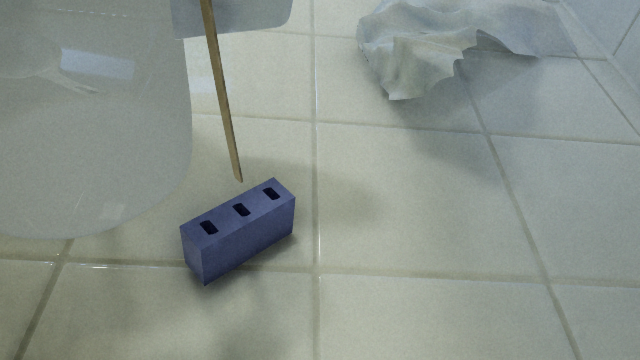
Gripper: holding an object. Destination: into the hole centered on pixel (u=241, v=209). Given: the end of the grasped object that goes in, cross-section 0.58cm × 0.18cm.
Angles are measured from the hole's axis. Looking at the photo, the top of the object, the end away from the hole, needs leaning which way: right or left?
right
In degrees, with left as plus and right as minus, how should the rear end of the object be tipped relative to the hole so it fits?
-5°
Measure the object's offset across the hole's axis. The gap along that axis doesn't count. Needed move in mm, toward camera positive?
6 mm
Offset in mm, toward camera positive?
-6 mm
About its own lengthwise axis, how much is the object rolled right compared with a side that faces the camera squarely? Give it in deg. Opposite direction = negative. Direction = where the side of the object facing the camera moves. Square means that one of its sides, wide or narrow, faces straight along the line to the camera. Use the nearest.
30
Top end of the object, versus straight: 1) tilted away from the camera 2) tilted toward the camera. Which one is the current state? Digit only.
2
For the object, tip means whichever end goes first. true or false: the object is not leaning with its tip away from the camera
false
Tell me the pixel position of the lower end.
(238, 179)
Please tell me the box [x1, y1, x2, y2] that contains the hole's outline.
[232, 203, 250, 216]
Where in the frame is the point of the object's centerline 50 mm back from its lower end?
(224, 84)
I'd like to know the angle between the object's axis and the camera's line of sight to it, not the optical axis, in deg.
42°
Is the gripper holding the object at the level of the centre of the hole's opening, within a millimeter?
no
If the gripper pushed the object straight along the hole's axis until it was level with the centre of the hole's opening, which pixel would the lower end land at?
(239, 199)
